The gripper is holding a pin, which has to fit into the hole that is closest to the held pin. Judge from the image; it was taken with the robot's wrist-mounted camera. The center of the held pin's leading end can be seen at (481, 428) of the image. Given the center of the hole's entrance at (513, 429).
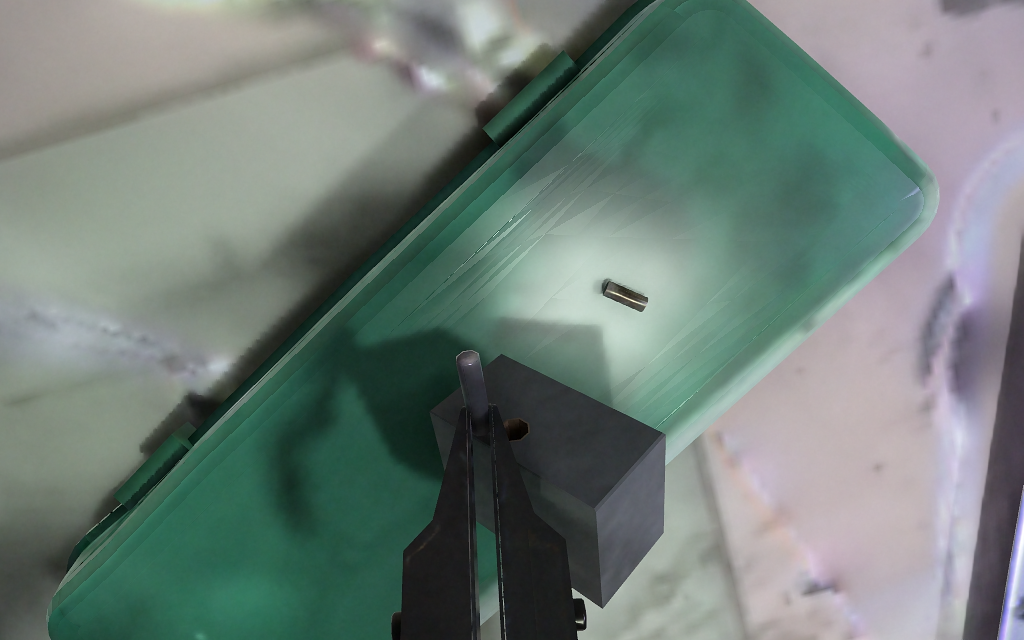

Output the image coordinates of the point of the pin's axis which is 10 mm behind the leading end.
(474, 394)
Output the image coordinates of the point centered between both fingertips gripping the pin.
(479, 400)
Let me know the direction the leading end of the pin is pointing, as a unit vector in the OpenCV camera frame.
[0.12, 0.79, 0.60]
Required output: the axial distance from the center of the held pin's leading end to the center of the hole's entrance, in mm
4.2 mm
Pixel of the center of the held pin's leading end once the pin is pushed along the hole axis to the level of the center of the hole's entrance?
(484, 442)
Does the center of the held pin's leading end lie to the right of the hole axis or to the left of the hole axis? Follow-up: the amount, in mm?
left, 6.7 mm
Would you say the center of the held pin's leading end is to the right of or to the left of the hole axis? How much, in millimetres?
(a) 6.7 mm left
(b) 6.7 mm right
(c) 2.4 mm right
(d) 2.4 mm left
a
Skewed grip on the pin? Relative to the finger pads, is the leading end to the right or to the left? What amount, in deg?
right, 6°
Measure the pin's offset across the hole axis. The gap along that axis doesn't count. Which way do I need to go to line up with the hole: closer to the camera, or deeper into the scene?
Deeper into the scene.
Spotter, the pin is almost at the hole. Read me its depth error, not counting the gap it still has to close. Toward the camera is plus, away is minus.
+2.1 mm
